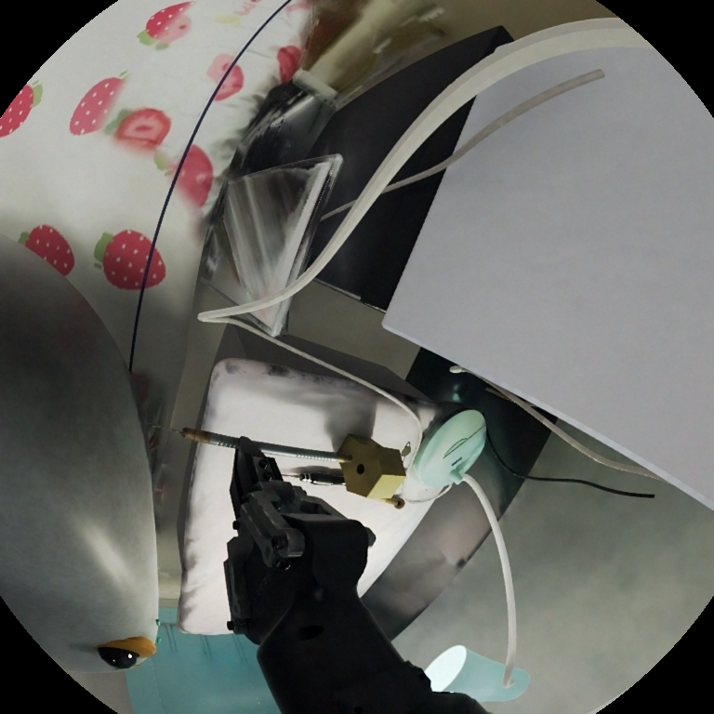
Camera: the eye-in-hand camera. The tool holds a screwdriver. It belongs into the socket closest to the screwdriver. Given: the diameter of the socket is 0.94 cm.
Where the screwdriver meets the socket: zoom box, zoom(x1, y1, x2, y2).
zoom(310, 410, 410, 510)
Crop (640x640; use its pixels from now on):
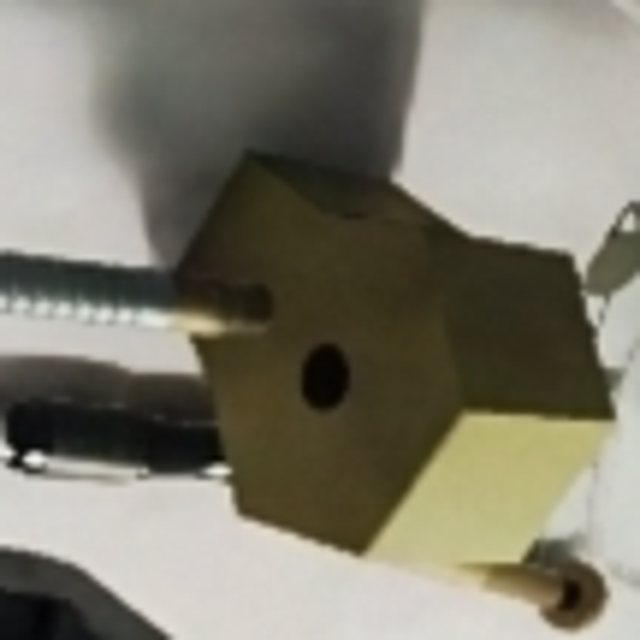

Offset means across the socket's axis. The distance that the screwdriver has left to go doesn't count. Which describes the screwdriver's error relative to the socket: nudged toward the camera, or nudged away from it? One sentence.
It's nudged away from the camera.

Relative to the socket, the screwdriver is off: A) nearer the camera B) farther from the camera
B

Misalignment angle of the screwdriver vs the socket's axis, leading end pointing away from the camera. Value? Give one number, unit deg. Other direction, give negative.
-1

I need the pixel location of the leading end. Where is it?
(263, 309)

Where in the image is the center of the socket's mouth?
(324, 378)

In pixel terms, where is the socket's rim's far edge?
(300, 374)

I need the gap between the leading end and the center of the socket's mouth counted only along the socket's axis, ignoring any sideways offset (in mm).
8 mm

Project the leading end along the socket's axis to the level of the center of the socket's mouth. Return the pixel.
(307, 315)
